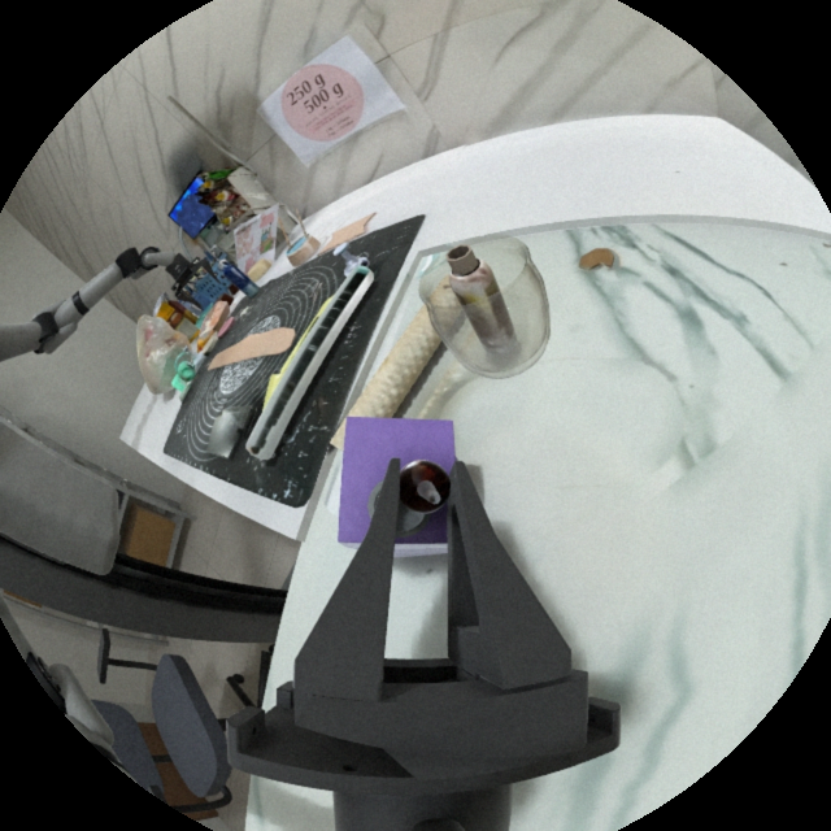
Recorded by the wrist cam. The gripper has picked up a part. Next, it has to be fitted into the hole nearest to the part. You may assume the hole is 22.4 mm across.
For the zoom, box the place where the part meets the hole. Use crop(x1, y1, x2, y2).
crop(300, 350, 530, 580)
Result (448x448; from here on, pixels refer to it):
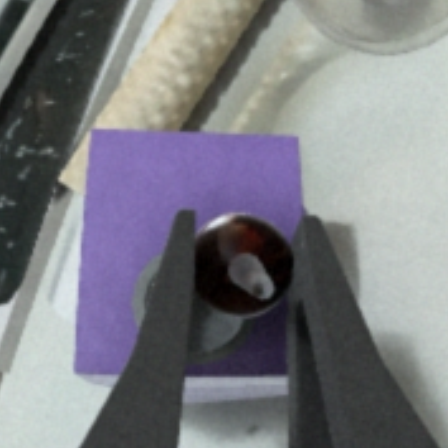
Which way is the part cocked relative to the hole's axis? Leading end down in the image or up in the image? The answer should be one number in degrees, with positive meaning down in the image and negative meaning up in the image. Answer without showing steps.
-21
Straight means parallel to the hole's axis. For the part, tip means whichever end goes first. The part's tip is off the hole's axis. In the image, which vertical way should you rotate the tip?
Down
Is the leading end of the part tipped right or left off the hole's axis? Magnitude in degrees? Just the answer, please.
Right, 1 degree
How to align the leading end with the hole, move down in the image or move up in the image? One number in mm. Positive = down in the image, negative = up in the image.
8.6
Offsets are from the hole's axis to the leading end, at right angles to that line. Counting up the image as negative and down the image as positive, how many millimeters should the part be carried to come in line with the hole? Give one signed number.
+8.6 mm
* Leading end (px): x=235, y=259
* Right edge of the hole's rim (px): x=246, y=303
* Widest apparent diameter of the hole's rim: 102 px
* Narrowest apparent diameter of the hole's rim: 97 px
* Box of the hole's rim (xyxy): [144, 254, 246, 352]
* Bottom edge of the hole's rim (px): x=194, y=353
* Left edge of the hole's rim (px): x=144, y=301
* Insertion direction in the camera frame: [-0.10, 0.46, 0.88]
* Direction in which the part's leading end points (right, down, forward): [-0.08, 0.11, 0.99]
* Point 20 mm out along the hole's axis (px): x=201, y=282
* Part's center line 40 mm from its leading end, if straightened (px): x=265, y=191
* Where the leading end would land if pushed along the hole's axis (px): x=232, y=266
